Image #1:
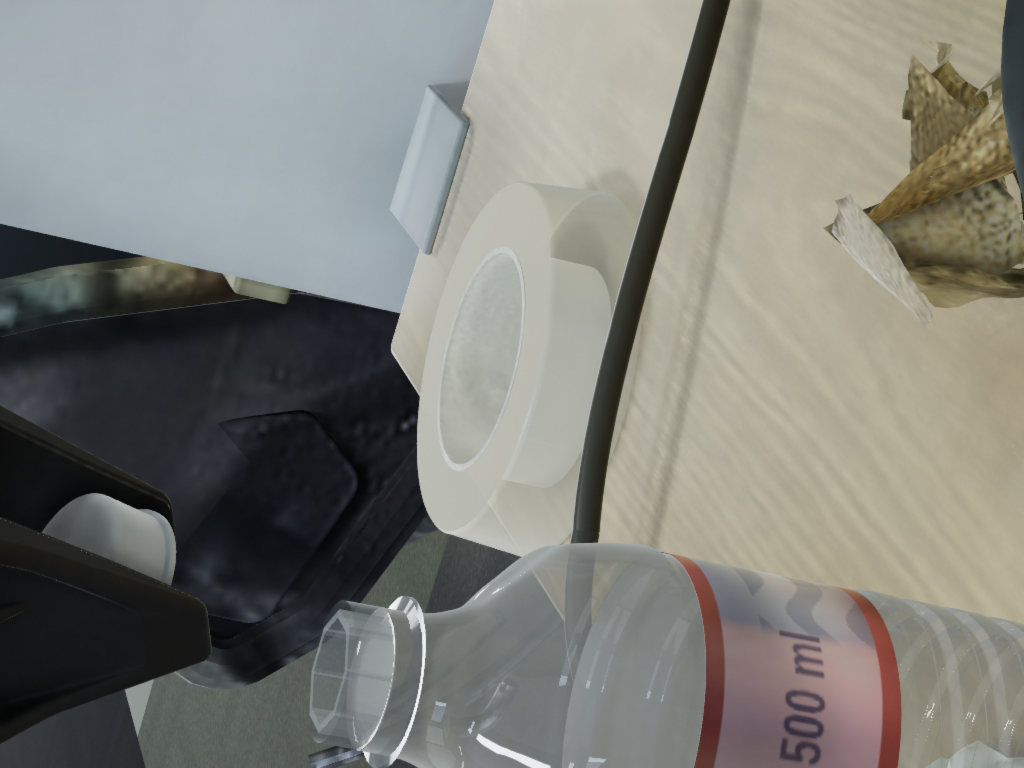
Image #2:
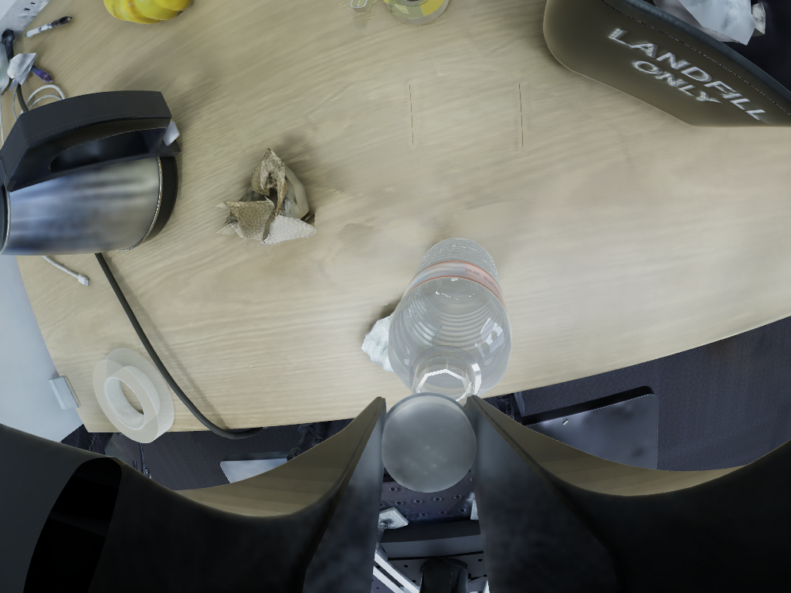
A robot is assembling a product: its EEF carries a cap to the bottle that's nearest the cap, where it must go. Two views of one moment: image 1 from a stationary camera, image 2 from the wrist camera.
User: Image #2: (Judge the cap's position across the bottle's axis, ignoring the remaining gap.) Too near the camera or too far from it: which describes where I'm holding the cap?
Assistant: Too near the camera.

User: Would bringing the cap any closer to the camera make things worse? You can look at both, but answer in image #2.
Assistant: Yes

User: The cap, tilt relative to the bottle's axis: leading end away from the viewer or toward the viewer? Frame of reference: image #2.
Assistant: away

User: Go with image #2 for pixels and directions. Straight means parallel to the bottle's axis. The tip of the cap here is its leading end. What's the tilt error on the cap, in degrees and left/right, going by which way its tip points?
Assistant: 6° left
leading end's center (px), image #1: x=122, y=590
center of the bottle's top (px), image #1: x=329, y=671
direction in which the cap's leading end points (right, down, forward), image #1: [0.70, 0.41, 0.59]
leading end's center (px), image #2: x=427, y=438
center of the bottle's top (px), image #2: x=443, y=393
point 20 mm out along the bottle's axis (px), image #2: x=439, y=422
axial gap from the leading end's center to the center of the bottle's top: 39 mm
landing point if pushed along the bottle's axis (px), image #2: x=438, y=376
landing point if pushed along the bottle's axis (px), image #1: x=341, y=629
